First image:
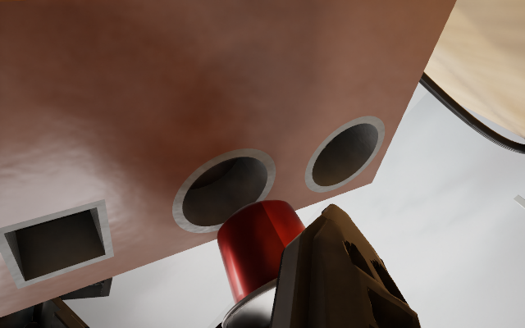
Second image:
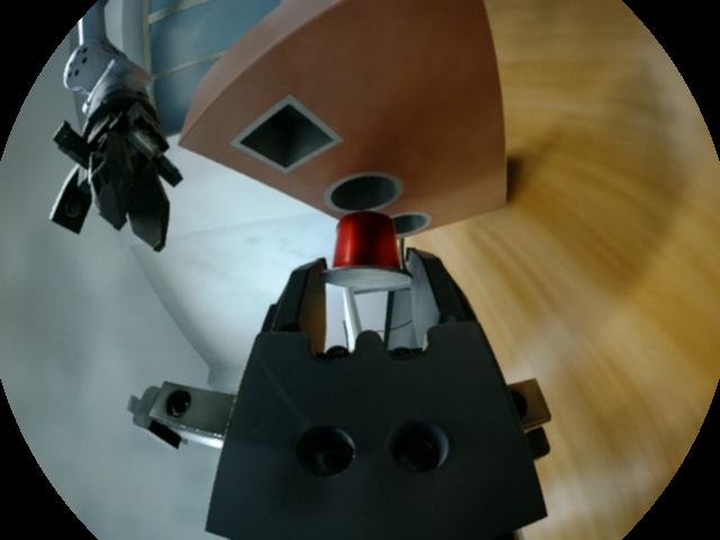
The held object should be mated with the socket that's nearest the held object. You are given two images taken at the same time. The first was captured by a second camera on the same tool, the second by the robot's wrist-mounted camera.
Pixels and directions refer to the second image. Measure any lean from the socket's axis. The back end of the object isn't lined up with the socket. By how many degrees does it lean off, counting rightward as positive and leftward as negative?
-9.7°
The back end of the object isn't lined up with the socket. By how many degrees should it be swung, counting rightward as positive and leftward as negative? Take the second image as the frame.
+9.7°
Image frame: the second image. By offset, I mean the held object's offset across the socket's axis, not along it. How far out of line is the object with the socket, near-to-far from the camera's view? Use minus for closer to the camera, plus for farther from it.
+4.6 mm
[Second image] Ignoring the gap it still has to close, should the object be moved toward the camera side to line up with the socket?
Yes
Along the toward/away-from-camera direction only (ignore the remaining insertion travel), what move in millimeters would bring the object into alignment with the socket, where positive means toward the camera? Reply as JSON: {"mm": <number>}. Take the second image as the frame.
{"mm": 4.6}
